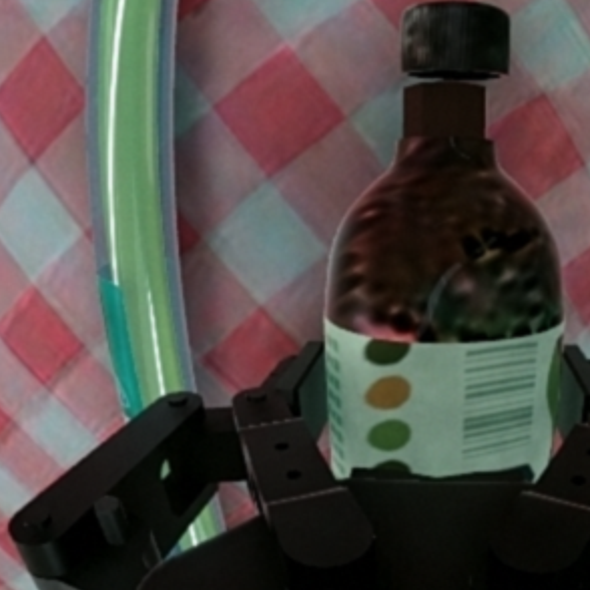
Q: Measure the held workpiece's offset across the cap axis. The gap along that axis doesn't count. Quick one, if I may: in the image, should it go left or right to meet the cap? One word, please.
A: right
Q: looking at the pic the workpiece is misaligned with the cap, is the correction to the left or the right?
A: to the right
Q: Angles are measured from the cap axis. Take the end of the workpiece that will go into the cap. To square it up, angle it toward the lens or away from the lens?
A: Toward the lens
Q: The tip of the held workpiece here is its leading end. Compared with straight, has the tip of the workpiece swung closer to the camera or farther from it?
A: farther
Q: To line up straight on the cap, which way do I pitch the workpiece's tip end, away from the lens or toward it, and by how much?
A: Toward the lens, 8°
